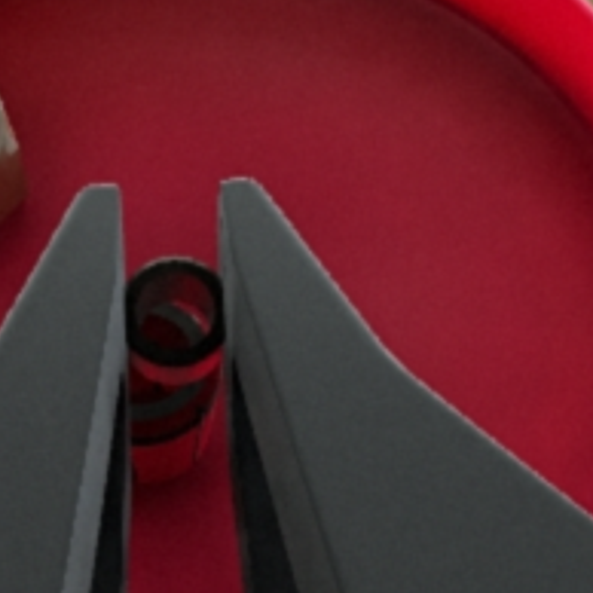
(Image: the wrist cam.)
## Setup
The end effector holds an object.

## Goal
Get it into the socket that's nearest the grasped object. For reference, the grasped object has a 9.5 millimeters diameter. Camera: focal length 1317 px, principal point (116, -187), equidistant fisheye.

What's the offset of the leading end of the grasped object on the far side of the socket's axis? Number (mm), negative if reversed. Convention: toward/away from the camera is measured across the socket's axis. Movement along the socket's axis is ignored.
-0.4

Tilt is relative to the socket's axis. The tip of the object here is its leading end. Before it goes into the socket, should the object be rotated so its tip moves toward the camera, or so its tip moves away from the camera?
It should be rotated so its tip moves toward the camera.

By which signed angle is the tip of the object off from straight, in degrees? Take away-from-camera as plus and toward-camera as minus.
+20°

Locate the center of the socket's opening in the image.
(139, 358)

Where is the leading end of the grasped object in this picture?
(174, 335)

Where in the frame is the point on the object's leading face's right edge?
(225, 329)

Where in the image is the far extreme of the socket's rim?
(135, 312)

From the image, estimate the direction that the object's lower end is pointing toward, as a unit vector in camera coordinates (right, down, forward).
[0.04, 0.51, 0.86]

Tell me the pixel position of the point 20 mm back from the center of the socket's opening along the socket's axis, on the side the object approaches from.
(125, 253)

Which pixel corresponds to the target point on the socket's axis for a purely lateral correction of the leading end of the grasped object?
(136, 336)

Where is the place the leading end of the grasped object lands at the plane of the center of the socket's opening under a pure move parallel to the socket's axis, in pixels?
(176, 357)
